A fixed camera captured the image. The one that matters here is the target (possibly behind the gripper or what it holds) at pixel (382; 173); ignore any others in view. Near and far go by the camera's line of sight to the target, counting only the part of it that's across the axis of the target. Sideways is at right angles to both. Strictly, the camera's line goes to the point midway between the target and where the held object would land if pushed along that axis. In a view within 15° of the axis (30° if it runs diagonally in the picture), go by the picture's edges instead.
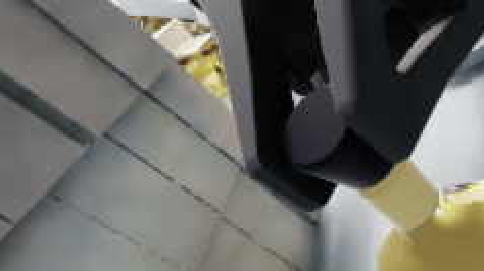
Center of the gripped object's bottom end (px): (368, 149)
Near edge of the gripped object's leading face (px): (394, 170)
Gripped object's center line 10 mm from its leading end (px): (332, 131)
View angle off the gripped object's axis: 41°
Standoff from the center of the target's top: 6.7 mm
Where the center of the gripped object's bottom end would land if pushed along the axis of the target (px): (389, 171)
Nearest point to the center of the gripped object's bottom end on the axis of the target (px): (361, 151)
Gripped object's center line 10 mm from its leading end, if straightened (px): (333, 113)
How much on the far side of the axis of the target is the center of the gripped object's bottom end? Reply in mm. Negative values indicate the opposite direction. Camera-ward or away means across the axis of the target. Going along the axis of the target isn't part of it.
-1.2
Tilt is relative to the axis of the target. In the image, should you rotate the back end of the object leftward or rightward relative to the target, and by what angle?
Rightward, 13°
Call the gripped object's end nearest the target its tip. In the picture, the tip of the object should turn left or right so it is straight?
left
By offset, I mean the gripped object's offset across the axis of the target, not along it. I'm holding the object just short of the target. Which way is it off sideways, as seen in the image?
Right.
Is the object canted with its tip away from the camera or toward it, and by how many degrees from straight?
Tip away from the camera, 21°
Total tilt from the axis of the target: 24°
